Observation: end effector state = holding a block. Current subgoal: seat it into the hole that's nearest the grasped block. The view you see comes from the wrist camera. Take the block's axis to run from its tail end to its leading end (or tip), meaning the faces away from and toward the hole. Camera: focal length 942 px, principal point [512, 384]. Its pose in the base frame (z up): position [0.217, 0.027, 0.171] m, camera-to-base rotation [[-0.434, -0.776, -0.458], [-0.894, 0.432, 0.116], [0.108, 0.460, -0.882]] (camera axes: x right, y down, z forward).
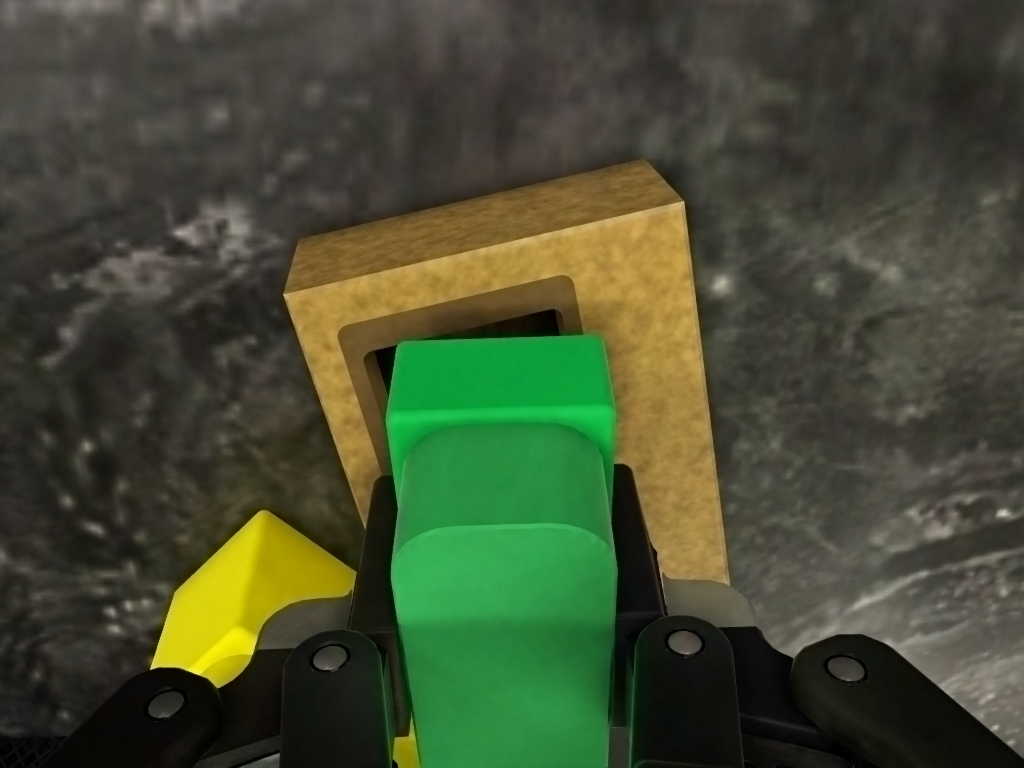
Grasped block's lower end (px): [506, 492]
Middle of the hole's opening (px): [501, 489]
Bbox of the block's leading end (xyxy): [395, 333, 604, 618]
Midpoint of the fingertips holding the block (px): [507, 520]
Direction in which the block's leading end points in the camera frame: [-0.01, -0.59, 0.81]
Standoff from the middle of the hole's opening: 10.6 mm
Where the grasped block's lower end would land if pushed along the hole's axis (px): [500, 459]
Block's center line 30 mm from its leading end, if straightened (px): [528, 610]
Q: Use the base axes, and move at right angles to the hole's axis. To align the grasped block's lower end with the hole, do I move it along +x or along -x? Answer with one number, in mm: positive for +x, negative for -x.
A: -5.9
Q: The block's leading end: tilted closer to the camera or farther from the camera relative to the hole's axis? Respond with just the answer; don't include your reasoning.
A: Closer
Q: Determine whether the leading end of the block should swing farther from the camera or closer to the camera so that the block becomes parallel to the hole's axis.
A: Farther
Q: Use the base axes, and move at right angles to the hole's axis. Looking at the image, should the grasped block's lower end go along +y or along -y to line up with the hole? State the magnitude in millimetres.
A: +y, 2.8 mm
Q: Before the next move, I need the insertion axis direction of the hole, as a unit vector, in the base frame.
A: [0.00, 0.00, -1.00]
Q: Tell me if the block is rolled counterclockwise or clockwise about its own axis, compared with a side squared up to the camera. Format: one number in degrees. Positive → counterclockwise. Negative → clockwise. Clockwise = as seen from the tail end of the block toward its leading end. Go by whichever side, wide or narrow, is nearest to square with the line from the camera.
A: 1
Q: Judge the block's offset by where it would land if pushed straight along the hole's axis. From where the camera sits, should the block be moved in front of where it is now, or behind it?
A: behind
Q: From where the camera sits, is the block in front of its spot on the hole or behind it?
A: in front
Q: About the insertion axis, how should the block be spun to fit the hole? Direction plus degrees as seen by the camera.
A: CCW 9°
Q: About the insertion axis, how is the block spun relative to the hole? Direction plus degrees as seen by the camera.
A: CW 9°
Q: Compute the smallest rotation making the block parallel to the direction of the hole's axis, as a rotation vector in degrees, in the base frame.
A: [9, 5, 0]
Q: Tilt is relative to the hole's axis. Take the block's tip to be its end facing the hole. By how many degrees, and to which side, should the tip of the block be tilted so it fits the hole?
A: 7° to the left
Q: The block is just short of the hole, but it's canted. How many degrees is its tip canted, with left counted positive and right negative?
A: -7°
